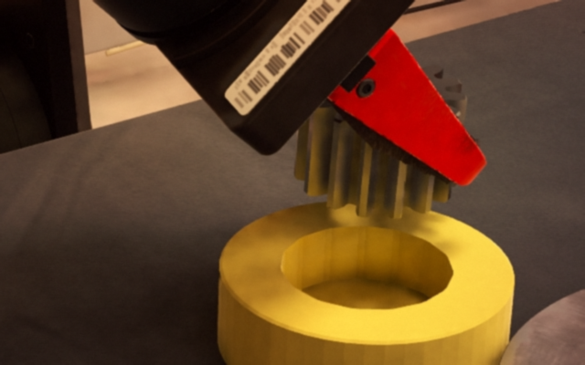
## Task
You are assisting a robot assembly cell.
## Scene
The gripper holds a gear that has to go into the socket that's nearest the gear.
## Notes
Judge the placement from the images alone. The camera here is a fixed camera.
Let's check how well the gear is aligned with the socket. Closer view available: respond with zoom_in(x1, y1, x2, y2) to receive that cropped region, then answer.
zoom_in(190, 15, 540, 365)
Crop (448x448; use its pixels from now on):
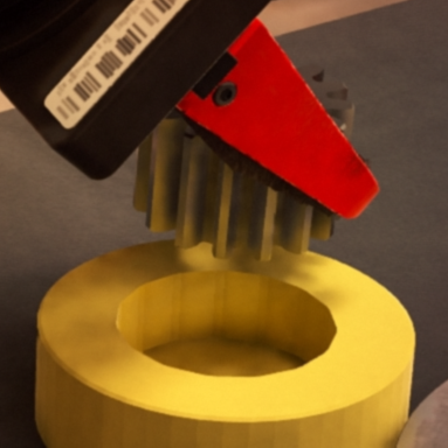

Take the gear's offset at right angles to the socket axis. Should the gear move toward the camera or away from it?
toward

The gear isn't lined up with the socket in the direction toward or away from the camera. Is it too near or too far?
Too far

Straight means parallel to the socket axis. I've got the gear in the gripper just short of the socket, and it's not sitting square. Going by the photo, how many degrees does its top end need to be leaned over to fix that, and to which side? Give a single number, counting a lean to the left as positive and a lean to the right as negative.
2°

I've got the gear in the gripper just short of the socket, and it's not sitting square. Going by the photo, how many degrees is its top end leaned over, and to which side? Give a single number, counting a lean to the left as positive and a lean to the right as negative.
-2°

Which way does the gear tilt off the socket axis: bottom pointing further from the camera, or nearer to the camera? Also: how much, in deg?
further, 4°

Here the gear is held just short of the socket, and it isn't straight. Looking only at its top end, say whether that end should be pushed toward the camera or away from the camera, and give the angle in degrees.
Away from the camera, 4°
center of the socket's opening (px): (226, 322)
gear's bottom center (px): (236, 206)
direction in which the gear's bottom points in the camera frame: [-0.07, 0.85, 0.52]
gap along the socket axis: 10.9 mm
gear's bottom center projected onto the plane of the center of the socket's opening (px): (233, 254)
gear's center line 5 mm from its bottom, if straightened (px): (238, 184)
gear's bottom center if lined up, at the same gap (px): (229, 272)
